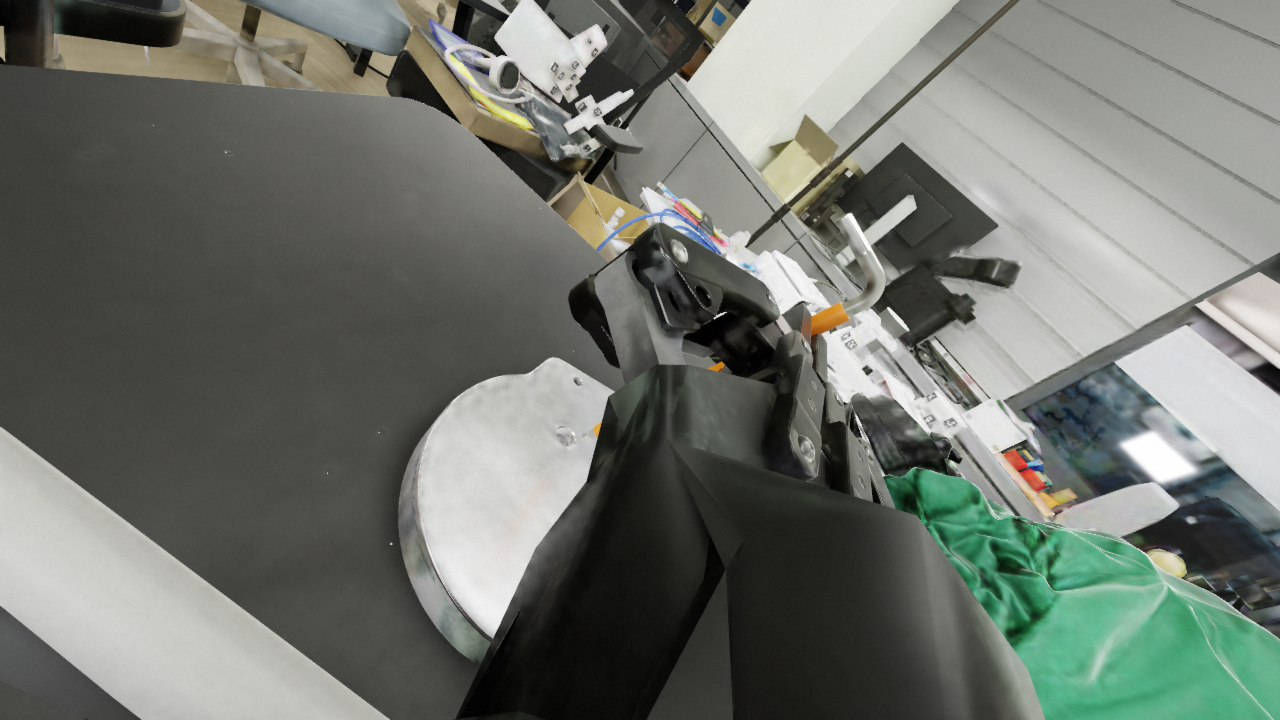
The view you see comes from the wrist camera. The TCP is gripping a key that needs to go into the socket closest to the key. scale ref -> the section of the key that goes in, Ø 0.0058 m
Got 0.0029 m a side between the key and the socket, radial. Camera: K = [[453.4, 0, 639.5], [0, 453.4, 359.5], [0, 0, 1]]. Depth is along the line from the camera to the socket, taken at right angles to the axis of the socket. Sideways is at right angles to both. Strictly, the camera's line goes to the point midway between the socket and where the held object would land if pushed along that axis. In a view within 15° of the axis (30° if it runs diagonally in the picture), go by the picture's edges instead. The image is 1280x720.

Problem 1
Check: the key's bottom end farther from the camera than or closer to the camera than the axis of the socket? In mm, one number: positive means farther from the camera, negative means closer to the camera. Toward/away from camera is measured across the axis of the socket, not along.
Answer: -5.4

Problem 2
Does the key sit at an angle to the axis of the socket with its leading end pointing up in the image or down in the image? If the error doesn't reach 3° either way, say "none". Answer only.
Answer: Up

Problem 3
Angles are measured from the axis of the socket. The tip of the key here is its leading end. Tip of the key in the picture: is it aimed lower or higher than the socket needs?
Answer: higher
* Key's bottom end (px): [583, 439]
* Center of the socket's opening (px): [566, 436]
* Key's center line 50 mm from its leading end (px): [656, 403]
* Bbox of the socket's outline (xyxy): [557, 426, 575, 445]
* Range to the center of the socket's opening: 25.7 cm
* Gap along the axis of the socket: 12.4 mm
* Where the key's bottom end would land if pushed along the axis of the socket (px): [570, 450]
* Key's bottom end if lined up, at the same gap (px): [579, 424]
